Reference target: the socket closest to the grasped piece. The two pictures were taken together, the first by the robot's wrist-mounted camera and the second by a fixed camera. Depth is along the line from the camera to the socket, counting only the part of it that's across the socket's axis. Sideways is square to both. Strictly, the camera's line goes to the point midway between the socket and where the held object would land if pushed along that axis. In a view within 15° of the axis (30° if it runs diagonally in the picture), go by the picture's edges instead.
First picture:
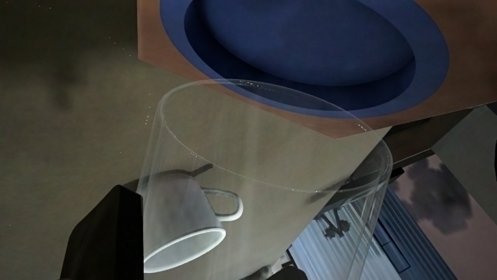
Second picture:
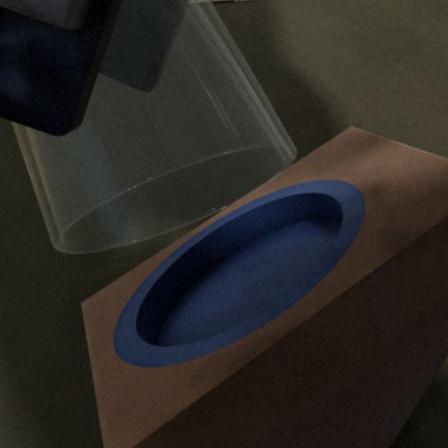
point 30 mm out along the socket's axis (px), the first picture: x=267, y=145
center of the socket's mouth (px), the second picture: x=239, y=261
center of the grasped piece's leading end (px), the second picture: x=180, y=193
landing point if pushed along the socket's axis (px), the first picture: x=291, y=68
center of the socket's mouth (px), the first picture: x=291, y=63
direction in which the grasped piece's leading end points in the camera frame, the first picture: [0.26, -0.88, 0.40]

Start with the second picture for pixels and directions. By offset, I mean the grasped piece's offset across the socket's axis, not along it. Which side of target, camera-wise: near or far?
Near.

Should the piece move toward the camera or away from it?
away
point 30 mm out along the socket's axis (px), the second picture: x=188, y=188

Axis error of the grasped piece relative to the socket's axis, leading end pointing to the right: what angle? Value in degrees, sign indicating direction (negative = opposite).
-10
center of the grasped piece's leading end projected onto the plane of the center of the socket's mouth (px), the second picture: x=232, y=268

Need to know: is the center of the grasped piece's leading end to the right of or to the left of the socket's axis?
left
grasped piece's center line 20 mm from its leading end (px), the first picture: x=252, y=207
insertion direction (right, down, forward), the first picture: [0.28, -0.93, 0.23]
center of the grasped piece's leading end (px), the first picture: x=268, y=149

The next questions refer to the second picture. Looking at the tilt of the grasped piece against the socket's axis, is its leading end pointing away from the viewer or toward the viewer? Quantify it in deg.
toward, 3 degrees

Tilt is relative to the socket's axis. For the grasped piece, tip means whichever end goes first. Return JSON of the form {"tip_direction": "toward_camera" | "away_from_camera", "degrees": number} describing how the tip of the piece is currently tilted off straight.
{"tip_direction": "toward_camera", "degrees": 3}

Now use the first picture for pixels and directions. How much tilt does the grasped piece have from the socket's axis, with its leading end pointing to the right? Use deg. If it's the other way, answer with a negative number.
-1

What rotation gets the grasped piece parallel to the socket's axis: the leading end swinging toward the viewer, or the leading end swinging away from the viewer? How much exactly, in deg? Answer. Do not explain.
toward, 11 degrees

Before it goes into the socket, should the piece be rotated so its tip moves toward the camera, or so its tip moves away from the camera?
It should be rotated so its tip moves toward the camera.
